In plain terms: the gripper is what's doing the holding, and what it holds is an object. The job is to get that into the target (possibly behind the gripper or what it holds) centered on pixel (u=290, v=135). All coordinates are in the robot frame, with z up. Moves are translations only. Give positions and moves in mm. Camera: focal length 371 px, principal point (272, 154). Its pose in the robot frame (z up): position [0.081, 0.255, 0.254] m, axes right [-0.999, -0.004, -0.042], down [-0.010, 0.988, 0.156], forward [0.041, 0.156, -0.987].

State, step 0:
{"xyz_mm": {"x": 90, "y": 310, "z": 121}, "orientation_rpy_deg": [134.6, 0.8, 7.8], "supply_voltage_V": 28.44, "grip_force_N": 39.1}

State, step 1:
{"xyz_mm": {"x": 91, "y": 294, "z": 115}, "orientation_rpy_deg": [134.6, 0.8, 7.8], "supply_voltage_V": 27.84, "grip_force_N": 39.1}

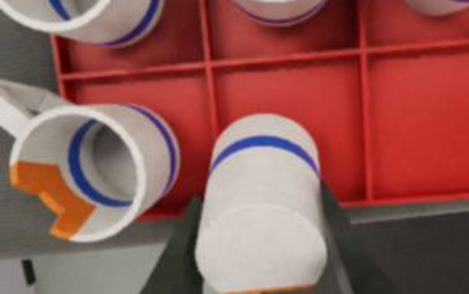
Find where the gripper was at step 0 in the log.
{"x": 90, "y": 310, "z": 121}
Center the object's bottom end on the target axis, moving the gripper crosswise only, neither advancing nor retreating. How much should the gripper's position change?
{"x": -12, "y": -13, "z": 0}
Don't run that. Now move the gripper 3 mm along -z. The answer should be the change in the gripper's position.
{"x": 0, "y": 0, "z": -3}
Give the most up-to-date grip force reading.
39.1 N
